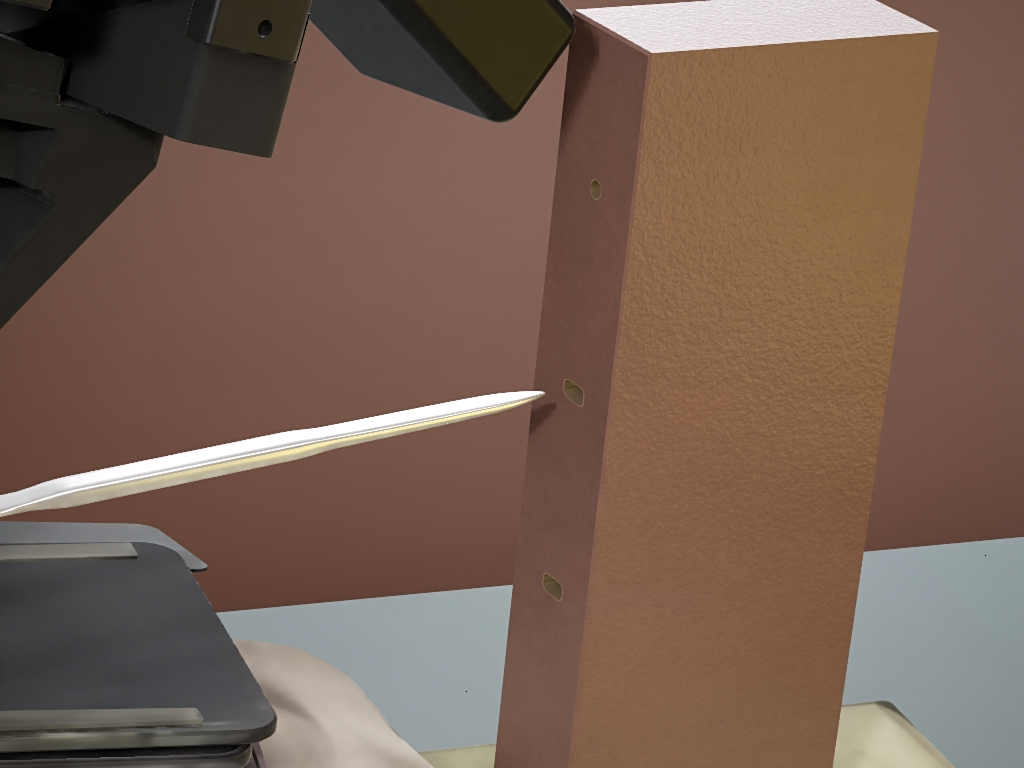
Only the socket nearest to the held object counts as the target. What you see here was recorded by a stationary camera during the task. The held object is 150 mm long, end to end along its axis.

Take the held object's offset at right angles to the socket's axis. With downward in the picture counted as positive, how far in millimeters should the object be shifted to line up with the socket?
+1 mm
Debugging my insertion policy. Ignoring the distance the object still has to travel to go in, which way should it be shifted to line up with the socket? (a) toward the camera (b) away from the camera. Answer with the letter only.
b
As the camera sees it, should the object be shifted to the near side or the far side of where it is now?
the far side
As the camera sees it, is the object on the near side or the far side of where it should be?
the near side
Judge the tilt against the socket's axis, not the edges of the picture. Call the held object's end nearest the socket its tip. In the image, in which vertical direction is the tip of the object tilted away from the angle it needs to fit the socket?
Up
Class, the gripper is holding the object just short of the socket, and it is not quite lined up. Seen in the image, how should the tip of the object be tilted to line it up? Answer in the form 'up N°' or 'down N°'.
down 4°
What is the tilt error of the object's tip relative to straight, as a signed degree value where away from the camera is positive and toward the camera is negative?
+7°
